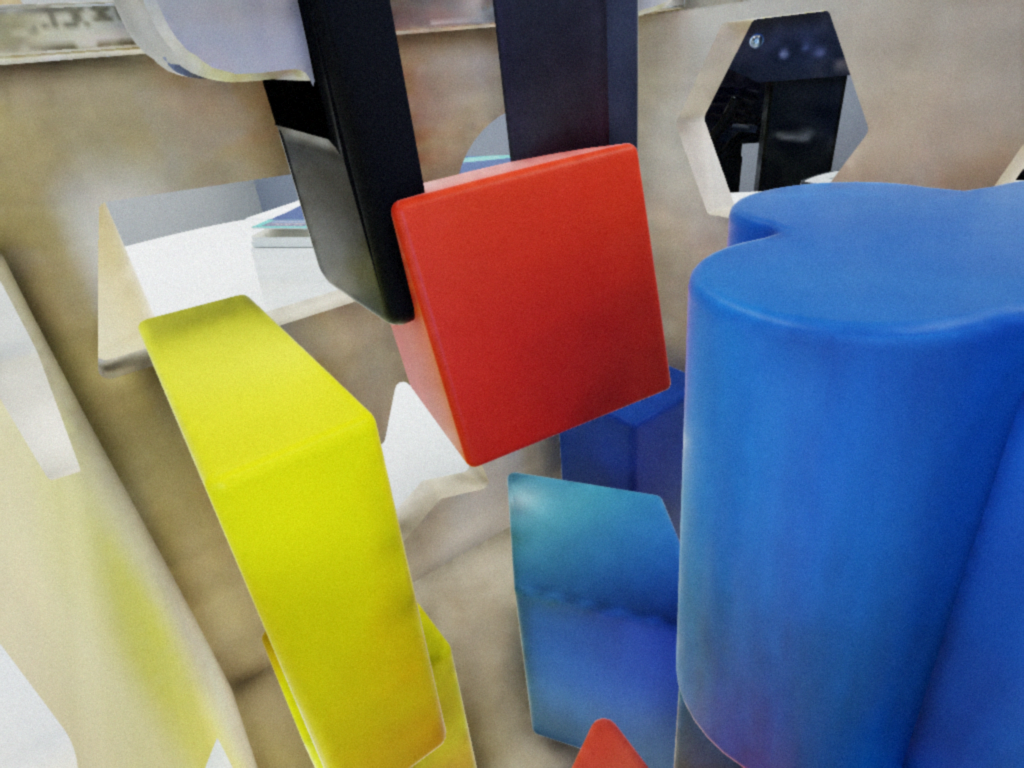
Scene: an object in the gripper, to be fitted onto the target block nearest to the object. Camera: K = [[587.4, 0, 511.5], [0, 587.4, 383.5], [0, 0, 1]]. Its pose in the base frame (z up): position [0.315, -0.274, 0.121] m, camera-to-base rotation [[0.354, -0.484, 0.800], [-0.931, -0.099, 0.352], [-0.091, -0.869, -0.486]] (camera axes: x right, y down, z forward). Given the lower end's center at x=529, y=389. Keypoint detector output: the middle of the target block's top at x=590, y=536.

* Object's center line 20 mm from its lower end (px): x=500, y=257
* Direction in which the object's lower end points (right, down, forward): [0.20, 0.88, 0.42]
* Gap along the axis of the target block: 30 mm
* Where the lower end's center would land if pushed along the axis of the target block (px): x=542, y=539
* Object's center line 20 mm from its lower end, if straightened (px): x=517, y=257
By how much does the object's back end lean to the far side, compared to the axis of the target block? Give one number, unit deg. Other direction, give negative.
3
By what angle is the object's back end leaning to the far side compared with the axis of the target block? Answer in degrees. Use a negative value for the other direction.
3
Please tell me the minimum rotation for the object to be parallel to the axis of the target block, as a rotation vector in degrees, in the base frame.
[7, -1, 0]
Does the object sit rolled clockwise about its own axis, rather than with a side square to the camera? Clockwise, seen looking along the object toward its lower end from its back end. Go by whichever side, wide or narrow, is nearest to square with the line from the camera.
No
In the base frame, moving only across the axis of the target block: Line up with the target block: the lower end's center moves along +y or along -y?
-y
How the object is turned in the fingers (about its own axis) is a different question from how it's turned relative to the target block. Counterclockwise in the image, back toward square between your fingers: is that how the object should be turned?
Yes
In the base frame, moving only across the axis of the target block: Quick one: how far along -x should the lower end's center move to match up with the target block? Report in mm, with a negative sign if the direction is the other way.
-3
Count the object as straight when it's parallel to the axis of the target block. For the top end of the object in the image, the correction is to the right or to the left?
right
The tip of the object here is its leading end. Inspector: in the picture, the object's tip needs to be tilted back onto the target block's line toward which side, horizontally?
Left
